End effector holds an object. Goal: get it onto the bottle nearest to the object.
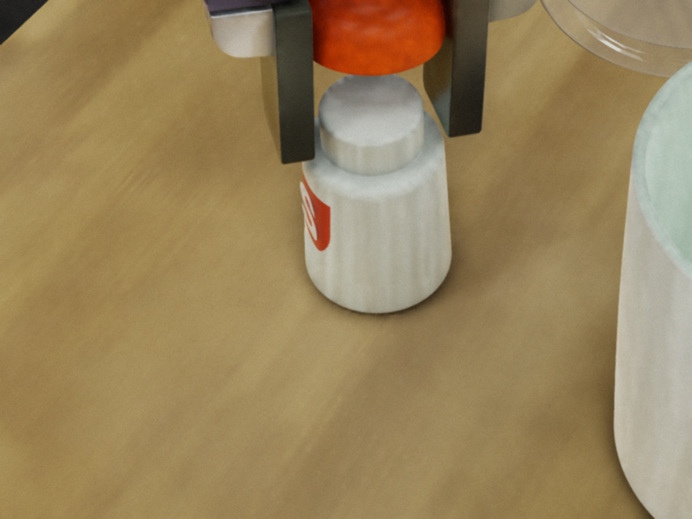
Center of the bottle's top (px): [370, 105]
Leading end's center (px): [371, 35]
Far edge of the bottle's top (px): [368, 68]
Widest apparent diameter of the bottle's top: 104 px
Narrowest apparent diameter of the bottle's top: 74 px
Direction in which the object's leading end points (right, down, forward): [0.01, 0.74, 0.67]
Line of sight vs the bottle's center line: 45°
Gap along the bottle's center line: 15 mm
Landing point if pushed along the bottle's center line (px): [373, 89]
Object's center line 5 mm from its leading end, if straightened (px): [370, 16]

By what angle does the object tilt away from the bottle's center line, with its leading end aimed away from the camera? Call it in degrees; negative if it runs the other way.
-9

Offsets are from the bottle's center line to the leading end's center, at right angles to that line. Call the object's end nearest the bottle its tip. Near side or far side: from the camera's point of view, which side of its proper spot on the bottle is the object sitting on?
Far side

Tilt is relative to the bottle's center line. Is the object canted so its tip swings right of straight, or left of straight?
Left

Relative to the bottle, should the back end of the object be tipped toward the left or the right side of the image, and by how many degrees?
Toward the left side, 2 degrees
